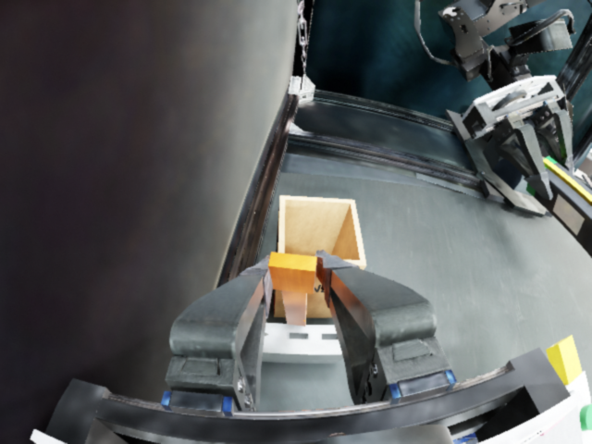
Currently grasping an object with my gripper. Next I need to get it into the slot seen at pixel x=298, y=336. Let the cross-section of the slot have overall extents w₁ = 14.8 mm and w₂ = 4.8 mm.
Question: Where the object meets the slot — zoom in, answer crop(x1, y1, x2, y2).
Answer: crop(260, 270, 360, 370)
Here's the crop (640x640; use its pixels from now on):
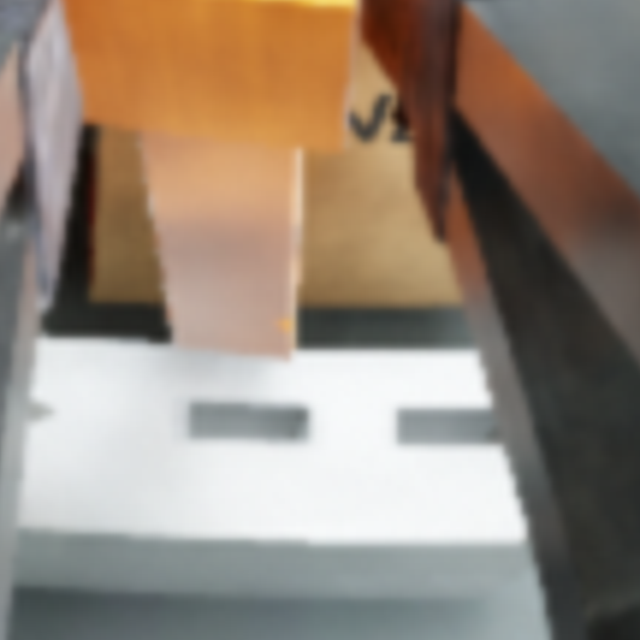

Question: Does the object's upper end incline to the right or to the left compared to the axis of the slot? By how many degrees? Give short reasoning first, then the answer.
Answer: Bottom at (234, 339)
50 mm back along its center line: (224, 179)
If it were straight, that would be at (285, 187)
The difference has a component of 60.1 px to the left
At about 10.69 px/mm, that's 60.1 / 10.69 = 5.6 mm
Its upper end leans asin(5.6 / 50) = 6° that way, so its bottom points to the right
So: 6° left

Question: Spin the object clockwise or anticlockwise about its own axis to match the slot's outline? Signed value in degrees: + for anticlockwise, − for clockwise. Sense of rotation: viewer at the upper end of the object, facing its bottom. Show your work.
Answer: Across its bottom, its midline runs from (176, 331) to (293, 346)
Matched to the slot, that would run from (175, 338) to (293, 339)
So it's rolled about 7° clockwise
So: 7

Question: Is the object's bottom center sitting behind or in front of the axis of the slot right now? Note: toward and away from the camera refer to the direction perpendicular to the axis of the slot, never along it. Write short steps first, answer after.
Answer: Bottom at (234, 339), slot at (249, 422)
Gap along the axis ≈ 3.7 mm
Pushed straight in, it lands at (231, 347)
Its miss has a component of 64.0 px away from the viewer
Scale that way ≈ 7.87 px/mm
Offset = 64.0 / 7.87 = 8.1 mm
So: behind

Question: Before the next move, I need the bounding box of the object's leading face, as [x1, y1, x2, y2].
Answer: [173, 316, 295, 362]

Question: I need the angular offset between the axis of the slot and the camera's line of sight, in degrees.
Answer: 15

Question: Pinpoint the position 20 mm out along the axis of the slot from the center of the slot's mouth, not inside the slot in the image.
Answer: (268, 379)

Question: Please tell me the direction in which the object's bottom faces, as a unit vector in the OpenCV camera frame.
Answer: [0.02, 0.62, 0.78]
